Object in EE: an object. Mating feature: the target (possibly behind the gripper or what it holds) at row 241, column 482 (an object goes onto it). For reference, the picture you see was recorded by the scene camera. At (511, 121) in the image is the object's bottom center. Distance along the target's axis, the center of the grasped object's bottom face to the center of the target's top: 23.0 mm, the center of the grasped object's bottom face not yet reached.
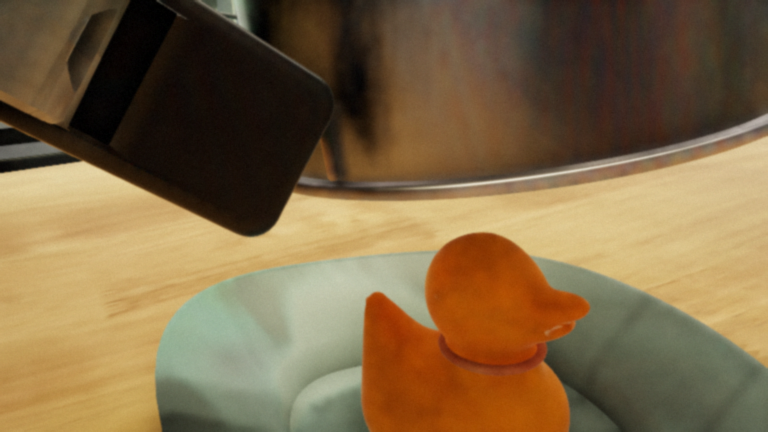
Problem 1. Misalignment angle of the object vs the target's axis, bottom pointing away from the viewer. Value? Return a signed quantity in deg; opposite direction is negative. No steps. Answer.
-1
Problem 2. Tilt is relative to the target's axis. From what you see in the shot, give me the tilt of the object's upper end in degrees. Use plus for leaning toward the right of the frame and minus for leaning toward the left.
-9°
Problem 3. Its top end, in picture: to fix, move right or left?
right
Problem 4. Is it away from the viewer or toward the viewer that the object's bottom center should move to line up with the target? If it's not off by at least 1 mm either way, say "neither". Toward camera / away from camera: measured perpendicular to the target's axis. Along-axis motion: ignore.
Toward
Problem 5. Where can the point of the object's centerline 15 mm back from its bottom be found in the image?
(501, 40)
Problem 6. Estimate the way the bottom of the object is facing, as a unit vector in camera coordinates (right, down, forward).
[0.17, 0.94, 0.30]
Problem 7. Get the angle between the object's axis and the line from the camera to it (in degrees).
79 degrees
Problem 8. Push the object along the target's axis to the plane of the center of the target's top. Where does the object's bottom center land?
(506, 234)
